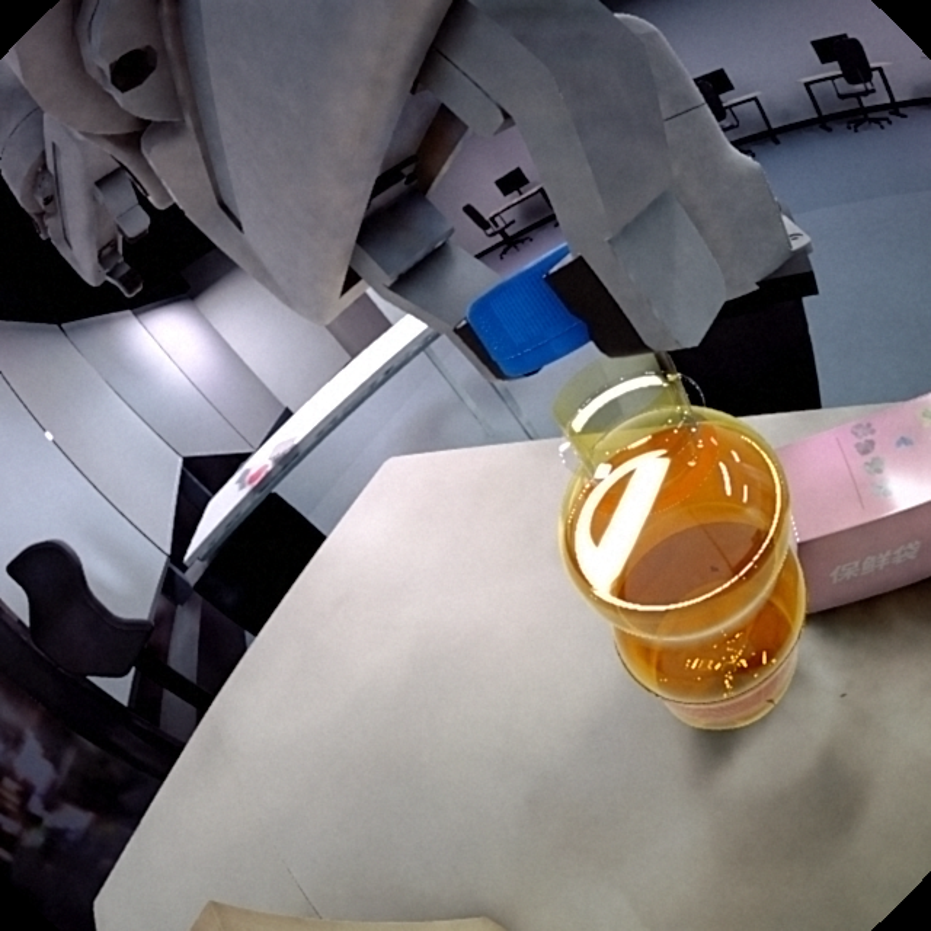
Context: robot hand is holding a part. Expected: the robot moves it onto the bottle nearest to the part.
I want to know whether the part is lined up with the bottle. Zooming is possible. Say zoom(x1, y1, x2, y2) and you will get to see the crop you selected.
zoom(440, 200, 740, 500)
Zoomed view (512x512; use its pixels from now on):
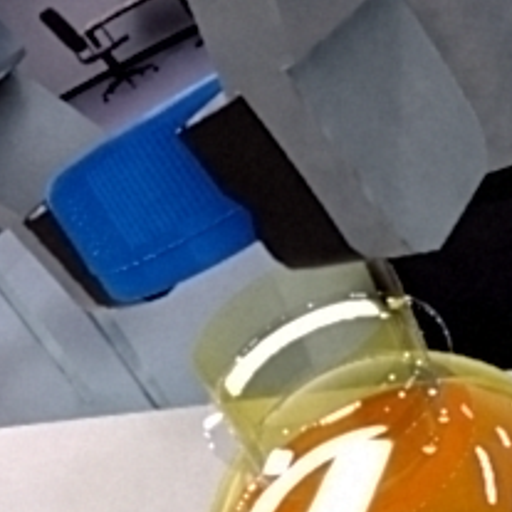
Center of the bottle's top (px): (312, 355)
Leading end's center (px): (223, 231)
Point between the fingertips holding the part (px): (263, 263)
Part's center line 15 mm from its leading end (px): (145, 112)

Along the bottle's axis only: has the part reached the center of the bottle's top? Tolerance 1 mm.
No
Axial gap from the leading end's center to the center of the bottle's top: 18 mm
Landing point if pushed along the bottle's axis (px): (292, 354)

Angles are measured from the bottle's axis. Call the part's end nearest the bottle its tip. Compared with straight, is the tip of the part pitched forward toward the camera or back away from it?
The tip is pitched forward toward the camera.

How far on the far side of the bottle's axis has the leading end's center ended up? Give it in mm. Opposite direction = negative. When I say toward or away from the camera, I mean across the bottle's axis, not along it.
2

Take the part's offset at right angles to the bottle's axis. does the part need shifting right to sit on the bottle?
yes

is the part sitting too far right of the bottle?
no
